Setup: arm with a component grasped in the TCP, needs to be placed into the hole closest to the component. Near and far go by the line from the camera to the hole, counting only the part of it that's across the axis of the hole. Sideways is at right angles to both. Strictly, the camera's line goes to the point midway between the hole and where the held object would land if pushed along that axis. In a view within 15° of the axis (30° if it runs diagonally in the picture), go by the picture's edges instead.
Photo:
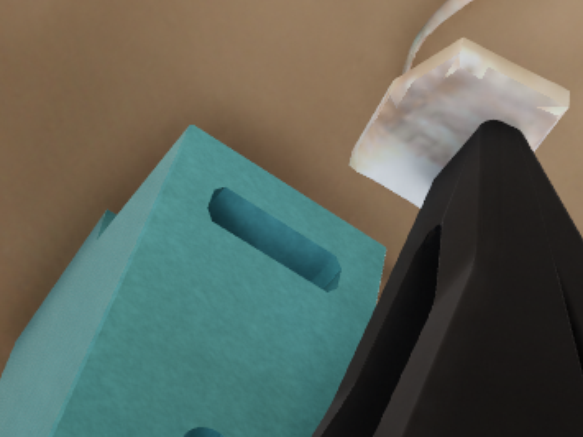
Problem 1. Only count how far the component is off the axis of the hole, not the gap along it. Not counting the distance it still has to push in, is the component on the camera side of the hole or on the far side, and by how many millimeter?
On the camera side, 9 mm.

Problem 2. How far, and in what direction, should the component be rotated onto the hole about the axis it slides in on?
4.8 degrees clockwise

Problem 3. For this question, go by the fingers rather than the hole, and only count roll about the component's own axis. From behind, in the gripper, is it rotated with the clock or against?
with

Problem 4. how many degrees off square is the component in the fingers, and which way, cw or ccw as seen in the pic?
2.9° cw

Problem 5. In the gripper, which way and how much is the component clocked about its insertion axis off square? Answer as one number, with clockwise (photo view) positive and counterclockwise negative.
2.9°

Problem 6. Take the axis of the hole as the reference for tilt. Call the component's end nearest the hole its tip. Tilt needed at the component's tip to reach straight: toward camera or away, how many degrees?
Toward, 9.6°

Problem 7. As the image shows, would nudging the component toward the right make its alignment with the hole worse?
Yes
